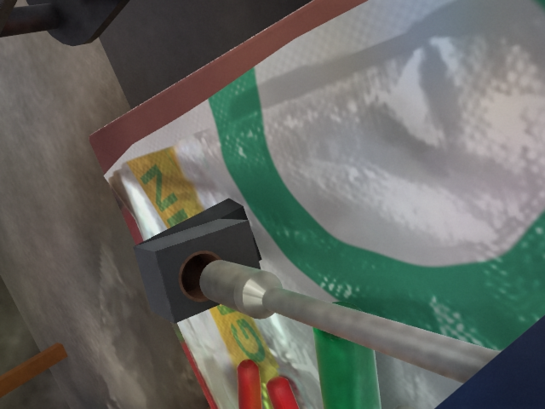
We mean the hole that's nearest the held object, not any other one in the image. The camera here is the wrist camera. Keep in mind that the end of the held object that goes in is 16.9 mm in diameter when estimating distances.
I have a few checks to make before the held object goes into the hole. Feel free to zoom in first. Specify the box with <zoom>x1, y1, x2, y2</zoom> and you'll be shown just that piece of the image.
<zoom>130, 200, 320, 390</zoom>
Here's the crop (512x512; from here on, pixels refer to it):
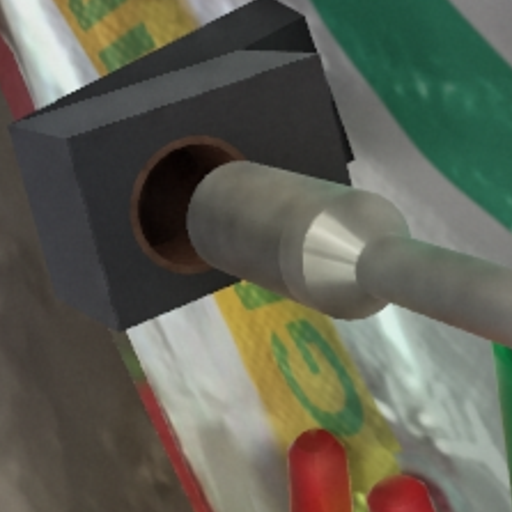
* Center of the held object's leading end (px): (237, 215)
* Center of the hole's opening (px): (196, 204)
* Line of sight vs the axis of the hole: 25°
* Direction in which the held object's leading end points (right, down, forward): [-0.51, -0.02, 0.86]
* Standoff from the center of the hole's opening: 22 mm
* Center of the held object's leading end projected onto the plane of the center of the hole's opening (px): (180, 199)
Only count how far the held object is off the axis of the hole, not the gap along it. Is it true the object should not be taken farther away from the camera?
No
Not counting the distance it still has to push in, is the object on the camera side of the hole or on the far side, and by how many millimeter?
On the camera side, 3 mm.
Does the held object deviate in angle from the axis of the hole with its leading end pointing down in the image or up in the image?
Up
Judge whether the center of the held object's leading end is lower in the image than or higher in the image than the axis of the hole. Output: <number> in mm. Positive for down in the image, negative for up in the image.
0
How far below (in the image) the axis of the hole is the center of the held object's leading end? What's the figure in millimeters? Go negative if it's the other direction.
0
